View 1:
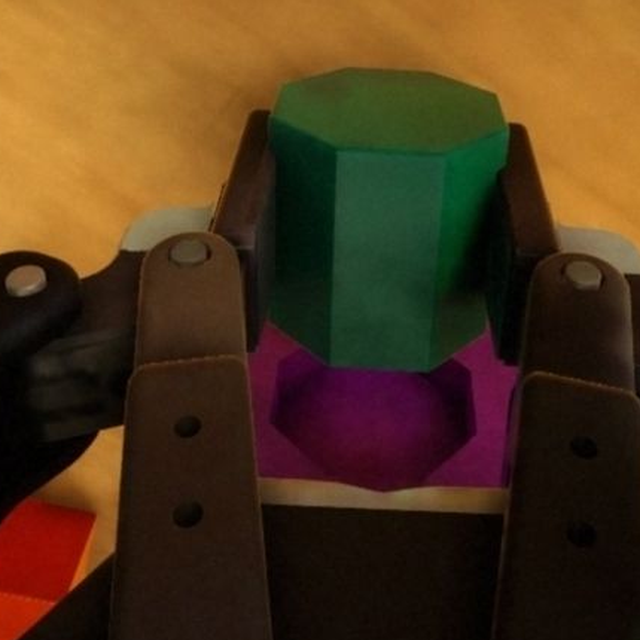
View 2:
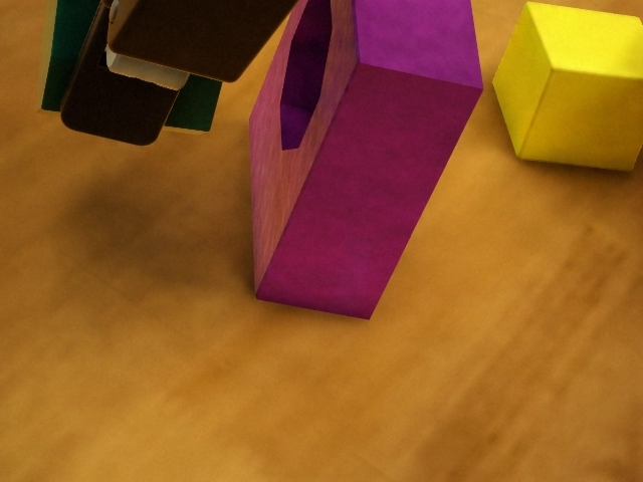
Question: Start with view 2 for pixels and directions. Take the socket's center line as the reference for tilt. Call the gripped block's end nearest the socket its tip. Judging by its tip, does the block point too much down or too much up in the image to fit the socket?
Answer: up
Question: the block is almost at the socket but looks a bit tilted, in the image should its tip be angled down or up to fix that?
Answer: its tip should be angled down.
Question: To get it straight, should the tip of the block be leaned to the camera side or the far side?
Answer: Lean it 2.7° to the far side.
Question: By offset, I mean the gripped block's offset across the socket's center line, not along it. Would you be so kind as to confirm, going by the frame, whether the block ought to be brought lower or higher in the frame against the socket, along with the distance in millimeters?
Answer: Higher, 1 mm
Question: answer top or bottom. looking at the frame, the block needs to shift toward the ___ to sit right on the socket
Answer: top
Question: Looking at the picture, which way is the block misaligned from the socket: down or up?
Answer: Down
